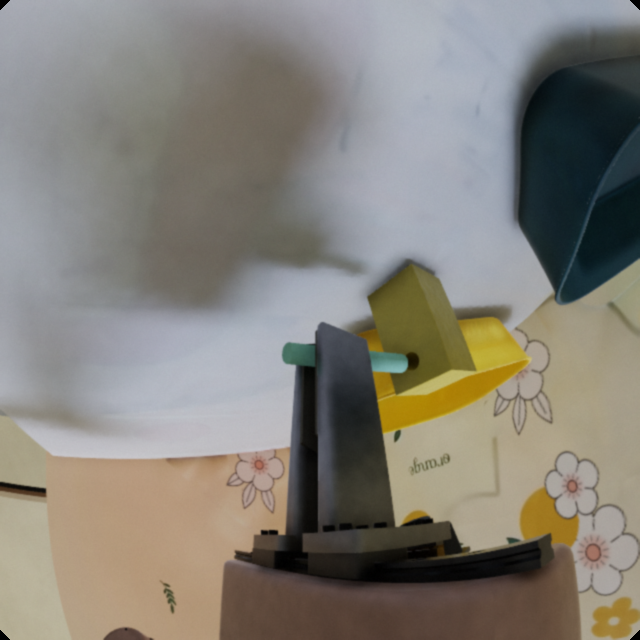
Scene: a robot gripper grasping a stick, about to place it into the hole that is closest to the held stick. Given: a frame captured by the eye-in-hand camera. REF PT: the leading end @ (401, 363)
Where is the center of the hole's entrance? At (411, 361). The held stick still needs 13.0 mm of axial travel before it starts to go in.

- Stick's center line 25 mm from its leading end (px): (369, 361)
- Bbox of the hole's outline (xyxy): [403, 351, 419, 370]
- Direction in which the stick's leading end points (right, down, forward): [0.82, 0.15, 0.56]
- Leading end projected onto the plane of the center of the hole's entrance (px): (413, 364)
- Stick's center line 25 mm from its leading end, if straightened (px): (372, 360)
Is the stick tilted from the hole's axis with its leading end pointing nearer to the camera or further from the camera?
Nearer
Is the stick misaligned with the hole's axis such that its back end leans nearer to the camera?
No
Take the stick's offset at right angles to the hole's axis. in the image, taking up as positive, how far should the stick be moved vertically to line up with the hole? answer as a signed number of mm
+1.9 mm
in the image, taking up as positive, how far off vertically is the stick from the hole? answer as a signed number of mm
-1.9 mm
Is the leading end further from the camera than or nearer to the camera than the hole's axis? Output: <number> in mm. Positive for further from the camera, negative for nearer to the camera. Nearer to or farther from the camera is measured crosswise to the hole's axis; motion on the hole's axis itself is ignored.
-2.0
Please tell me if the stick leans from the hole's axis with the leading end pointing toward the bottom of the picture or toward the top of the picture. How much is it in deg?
1° up
